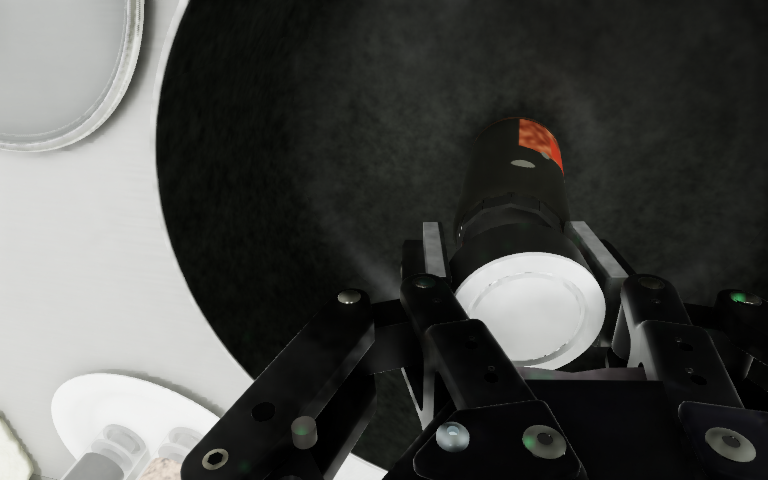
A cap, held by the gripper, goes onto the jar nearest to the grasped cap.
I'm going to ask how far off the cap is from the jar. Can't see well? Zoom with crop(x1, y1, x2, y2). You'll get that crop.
crop(340, 130, 610, 400)
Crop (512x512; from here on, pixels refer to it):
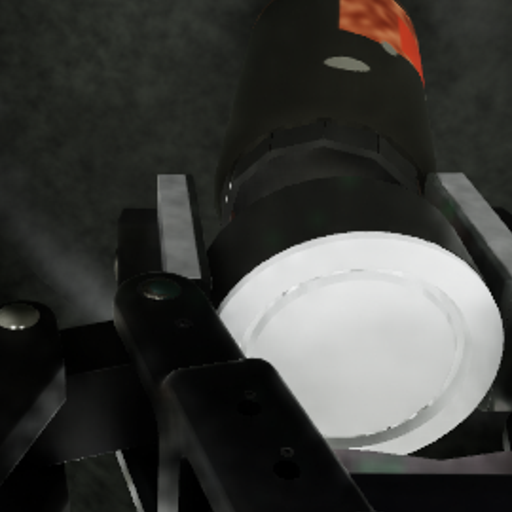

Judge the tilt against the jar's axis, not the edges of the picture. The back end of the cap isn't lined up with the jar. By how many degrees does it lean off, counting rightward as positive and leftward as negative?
+12°

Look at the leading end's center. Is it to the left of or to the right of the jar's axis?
right

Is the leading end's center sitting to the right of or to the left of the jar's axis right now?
right

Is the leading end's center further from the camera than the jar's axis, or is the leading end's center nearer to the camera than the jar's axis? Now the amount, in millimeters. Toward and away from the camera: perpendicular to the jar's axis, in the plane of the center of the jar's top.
nearer, 3 mm

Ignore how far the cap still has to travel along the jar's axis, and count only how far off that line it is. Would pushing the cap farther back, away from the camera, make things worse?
No

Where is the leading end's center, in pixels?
(327, 292)

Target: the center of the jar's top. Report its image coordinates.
(321, 228)

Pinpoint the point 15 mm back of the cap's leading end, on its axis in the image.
(349, 355)

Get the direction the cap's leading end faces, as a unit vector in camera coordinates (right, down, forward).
[0.03, -0.51, 0.86]

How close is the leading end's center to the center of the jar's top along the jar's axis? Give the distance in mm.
23 mm

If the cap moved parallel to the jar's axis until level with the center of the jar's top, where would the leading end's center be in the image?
(330, 212)

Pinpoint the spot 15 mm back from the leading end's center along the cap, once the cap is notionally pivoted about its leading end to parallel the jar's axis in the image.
(325, 355)
